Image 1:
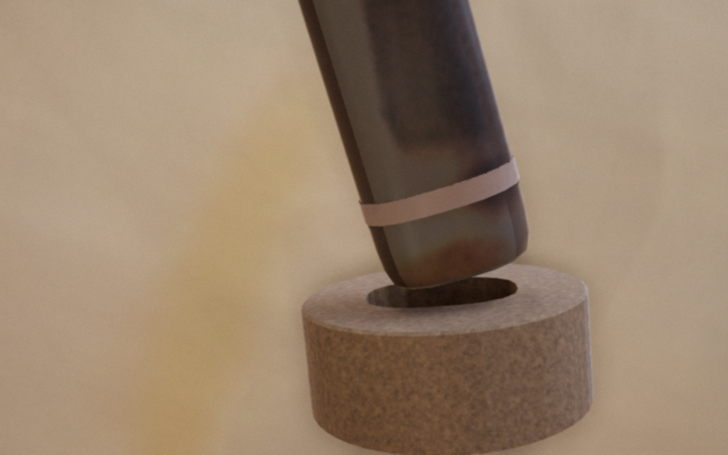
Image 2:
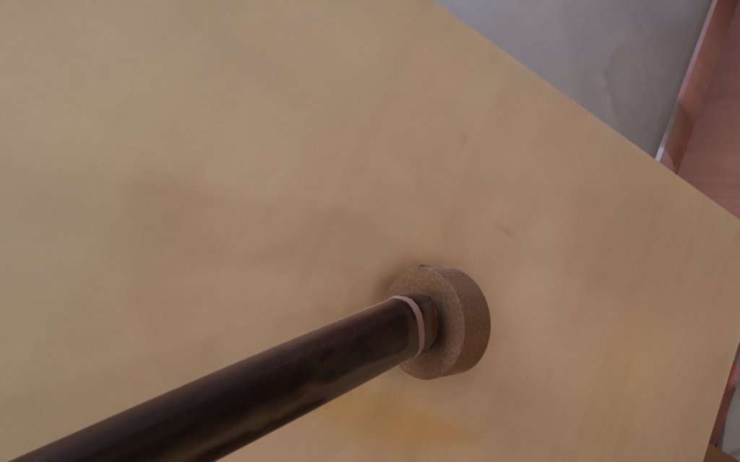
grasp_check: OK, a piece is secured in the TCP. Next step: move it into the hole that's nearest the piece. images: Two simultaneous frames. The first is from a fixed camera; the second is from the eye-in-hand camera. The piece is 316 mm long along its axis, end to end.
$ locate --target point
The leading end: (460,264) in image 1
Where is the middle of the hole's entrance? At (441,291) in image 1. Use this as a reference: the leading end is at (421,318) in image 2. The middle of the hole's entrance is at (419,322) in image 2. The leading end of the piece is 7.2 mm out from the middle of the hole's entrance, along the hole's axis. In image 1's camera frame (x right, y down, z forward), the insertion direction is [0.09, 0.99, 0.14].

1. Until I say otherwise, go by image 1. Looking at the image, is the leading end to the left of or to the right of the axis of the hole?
Right
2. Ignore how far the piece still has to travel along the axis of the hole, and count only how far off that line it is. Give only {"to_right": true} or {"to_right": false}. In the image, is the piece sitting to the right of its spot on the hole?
{"to_right": true}
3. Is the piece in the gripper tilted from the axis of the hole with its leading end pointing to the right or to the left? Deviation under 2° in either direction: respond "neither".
Right
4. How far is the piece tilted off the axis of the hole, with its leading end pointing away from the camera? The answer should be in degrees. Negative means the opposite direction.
7
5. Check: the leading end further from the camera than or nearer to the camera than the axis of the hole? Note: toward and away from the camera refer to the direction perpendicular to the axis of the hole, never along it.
Nearer
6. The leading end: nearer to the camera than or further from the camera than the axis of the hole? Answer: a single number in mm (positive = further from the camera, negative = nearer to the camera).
-7.8
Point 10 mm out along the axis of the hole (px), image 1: (437,246)
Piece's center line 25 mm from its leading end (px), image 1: (426,149)
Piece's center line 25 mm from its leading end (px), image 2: (392,332)
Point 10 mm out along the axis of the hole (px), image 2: (406,324)
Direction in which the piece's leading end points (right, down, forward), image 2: [0.65, -0.16, 0.74]
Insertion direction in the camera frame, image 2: [0.74, 0.05, 0.67]
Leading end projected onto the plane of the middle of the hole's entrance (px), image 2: (430,317)
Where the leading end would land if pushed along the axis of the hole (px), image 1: (463,298)
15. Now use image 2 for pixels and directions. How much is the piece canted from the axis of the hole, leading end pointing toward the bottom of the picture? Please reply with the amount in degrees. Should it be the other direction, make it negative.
-13
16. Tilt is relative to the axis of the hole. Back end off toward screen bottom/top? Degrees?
Toward screen bottom, 13°
